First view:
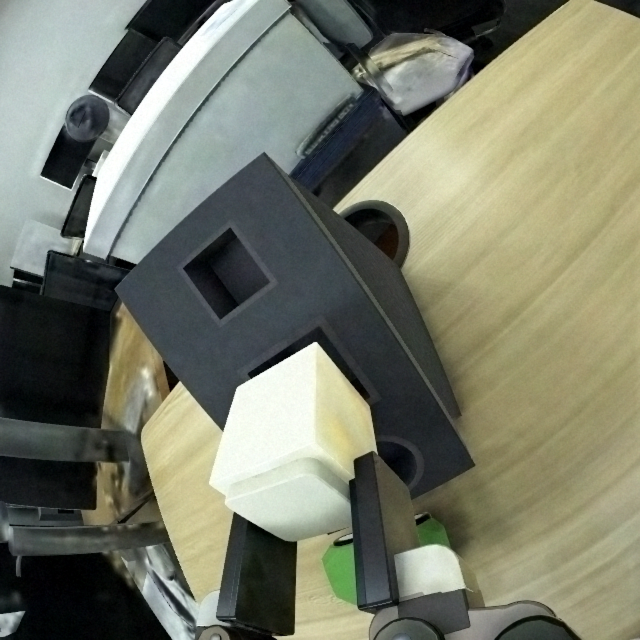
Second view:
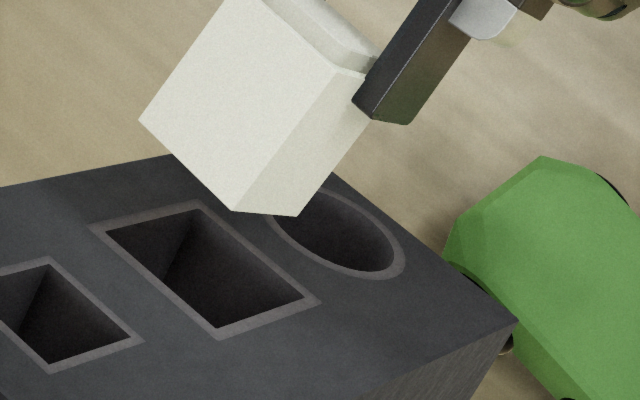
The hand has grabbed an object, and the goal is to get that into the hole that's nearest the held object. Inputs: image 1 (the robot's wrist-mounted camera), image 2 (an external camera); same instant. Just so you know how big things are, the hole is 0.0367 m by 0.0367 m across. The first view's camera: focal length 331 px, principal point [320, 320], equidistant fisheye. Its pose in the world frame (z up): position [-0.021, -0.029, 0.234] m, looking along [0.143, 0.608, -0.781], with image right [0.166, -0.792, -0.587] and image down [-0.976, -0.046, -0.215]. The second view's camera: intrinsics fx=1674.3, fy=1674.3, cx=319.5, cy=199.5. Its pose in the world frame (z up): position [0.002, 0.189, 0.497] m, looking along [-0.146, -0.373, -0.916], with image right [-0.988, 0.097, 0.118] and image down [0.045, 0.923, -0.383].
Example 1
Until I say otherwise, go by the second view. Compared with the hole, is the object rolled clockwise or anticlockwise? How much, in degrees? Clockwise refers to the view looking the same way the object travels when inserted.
Clockwise, 1°
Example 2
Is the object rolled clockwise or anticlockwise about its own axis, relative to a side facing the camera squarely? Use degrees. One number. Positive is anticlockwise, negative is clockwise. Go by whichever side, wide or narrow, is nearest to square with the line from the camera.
-26
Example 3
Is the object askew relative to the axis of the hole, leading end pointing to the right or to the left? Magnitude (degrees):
Left, 10°
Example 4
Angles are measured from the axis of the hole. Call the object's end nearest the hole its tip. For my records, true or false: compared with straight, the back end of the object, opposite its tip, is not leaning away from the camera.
False
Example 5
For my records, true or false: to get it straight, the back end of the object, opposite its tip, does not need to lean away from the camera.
True
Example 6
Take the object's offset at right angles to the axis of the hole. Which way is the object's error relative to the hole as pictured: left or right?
Left
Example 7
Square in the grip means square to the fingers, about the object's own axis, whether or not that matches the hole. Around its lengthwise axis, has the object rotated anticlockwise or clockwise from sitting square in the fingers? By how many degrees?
0°
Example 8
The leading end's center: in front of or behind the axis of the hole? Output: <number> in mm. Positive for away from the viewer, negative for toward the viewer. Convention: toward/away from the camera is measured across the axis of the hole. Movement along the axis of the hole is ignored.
-2.7
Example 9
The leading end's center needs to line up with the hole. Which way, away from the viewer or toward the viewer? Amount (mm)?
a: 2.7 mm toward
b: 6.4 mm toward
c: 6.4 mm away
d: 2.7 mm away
d
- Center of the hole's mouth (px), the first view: [308, 386]
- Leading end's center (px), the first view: [304, 397]
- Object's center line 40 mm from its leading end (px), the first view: [298, 504]
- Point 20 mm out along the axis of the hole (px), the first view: [302, 411]
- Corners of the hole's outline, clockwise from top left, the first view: [246, 373], [319, 325], [371, 396], [299, 436]
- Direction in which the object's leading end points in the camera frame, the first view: [0.00, -0.47, 0.88]
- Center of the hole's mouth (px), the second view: [207, 265]
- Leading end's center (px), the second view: [218, 169]
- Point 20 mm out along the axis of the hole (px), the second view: [242, 197]
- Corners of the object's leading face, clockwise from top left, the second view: [136, 119], [207, 132], [297, 217], [231, 211]
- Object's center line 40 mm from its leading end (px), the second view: [323, 30]
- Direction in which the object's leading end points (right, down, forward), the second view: [-0.59, 0.77, 0.25]
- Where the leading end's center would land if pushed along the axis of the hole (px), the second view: [175, 255]
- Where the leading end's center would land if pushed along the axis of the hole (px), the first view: [311, 368]
